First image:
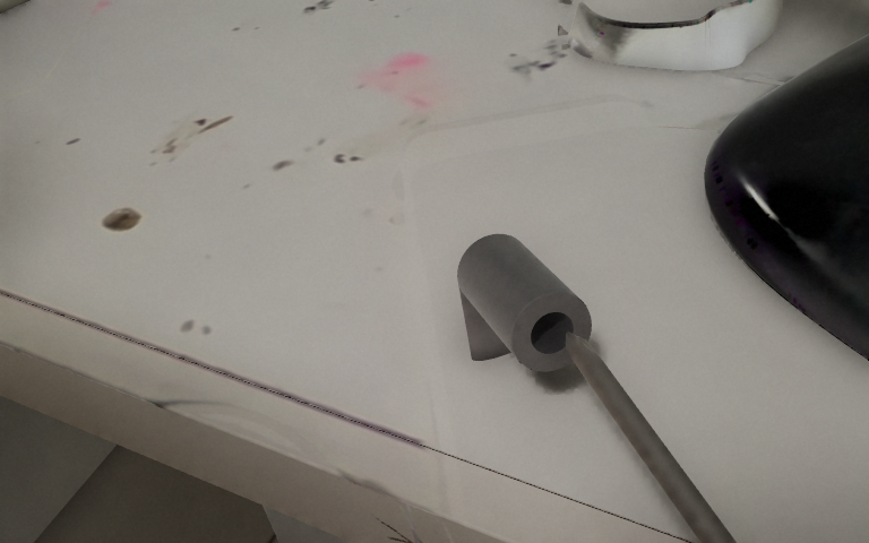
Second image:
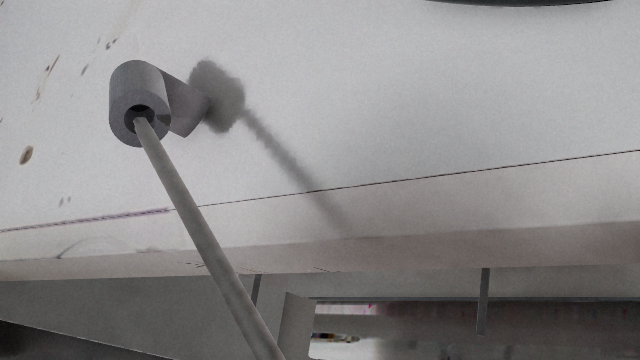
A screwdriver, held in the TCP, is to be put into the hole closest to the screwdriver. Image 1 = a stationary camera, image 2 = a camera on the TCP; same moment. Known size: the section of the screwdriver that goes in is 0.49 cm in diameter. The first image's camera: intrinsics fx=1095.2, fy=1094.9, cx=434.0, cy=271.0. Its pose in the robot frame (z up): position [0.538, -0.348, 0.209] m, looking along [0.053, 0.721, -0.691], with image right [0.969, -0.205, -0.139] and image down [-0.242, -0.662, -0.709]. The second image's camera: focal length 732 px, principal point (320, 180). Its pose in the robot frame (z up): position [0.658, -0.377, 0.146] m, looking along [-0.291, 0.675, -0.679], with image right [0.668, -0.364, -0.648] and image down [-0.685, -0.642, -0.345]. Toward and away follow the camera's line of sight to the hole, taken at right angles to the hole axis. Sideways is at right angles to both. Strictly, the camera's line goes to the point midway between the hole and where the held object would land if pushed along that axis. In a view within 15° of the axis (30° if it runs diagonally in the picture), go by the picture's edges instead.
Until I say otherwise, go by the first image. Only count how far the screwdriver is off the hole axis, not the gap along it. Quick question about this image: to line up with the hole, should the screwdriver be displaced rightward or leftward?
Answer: It should be displaced leftward.

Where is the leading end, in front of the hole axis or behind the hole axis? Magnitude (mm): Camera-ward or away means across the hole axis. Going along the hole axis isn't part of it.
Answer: 1.5 mm in front

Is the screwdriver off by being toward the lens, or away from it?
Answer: Toward the lens, 1.5 mm.

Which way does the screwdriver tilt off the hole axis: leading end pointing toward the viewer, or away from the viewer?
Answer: toward

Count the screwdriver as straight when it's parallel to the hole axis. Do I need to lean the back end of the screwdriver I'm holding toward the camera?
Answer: Yes.

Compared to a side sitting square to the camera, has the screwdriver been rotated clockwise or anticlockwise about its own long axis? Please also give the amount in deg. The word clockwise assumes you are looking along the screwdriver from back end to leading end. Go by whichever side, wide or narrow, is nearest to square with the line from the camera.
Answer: 23.8 degrees anticlockwise

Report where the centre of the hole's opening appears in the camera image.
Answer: (552, 333)

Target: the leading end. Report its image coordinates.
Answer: (567, 332)

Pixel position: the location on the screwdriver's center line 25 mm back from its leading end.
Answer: (626, 414)

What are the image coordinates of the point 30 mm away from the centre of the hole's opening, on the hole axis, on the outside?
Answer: (615, 401)

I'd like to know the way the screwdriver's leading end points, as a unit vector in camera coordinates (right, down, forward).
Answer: [-0.35, -0.57, 0.74]

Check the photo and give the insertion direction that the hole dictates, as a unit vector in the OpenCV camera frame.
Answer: [-0.30, -0.37, 0.88]

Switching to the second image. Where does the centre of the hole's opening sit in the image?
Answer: (140, 119)

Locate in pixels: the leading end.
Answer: (136, 117)

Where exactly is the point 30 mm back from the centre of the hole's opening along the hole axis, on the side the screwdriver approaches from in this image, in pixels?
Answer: (144, 156)

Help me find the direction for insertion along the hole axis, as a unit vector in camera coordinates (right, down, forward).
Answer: [-0.25, -0.40, 0.88]

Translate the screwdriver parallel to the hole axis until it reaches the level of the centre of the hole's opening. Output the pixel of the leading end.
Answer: (136, 111)

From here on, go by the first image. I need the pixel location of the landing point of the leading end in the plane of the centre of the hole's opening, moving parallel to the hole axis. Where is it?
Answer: (556, 321)
